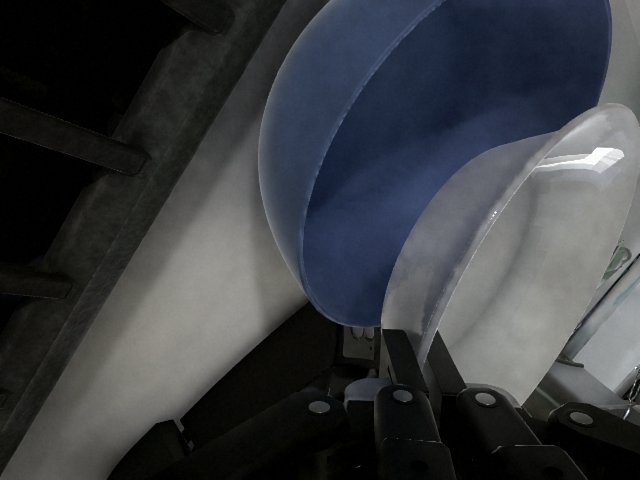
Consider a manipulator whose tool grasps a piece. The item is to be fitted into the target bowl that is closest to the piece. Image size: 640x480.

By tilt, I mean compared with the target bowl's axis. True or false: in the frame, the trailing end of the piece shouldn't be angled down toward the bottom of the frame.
False
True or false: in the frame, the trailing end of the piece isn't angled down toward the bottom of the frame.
True
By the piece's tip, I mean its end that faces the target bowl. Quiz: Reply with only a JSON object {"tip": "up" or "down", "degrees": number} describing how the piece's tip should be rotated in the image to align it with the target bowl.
{"tip": "up", "degrees": 10}
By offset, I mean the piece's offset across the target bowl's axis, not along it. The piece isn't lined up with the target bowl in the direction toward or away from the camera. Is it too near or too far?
Too near
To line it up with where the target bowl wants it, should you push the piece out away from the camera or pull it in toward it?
Push out
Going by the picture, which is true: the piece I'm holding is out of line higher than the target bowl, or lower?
lower
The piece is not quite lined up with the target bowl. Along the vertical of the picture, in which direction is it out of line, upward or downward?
Downward
